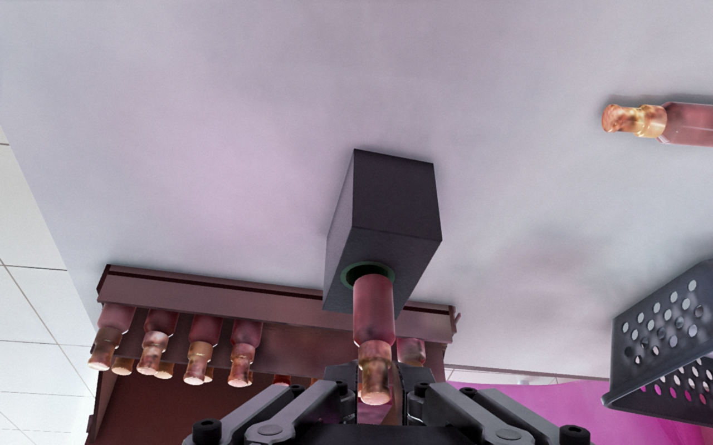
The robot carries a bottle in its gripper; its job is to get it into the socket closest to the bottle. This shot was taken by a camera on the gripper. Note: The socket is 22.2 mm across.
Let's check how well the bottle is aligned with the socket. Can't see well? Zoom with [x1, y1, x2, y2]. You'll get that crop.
[270, 210, 480, 420]
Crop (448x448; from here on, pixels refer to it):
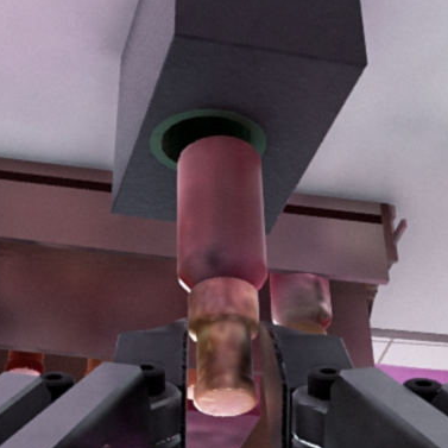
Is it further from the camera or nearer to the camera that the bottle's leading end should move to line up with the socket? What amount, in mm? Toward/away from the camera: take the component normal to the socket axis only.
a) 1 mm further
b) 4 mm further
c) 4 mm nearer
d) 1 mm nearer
b
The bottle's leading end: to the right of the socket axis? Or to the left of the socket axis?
Right
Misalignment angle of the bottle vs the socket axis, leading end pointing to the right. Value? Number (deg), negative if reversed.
-1
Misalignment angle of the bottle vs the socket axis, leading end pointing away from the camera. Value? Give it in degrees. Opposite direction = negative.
1
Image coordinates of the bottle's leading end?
x=219, y=156
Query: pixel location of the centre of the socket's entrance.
x=208, y=143
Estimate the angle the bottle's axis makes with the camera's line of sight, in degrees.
55
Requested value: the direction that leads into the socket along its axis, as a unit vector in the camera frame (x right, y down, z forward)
[0.02, -0.76, 0.65]
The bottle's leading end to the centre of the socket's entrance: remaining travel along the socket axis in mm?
6 mm
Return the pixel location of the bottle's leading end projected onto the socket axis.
x=208, y=166
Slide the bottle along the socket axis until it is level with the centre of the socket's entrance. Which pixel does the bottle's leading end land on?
x=219, y=134
